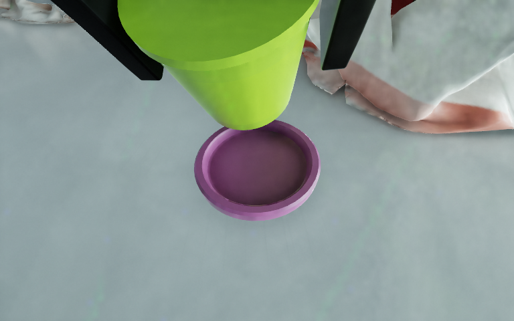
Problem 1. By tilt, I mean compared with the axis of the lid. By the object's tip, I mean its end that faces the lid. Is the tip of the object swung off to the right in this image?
Yes.
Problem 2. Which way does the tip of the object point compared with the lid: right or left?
Right
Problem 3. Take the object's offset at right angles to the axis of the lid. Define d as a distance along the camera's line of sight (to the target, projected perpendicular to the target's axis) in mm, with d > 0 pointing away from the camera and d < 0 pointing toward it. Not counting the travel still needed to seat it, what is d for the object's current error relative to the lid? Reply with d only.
27.0
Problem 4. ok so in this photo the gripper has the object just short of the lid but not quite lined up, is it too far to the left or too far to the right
too far to the left
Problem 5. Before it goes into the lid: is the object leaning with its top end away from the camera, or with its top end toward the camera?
toward
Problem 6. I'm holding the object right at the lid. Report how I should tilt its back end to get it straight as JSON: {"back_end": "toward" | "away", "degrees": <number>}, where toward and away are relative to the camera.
{"back_end": "away", "degrees": 20}
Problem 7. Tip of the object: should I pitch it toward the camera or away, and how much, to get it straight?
Toward, 20°
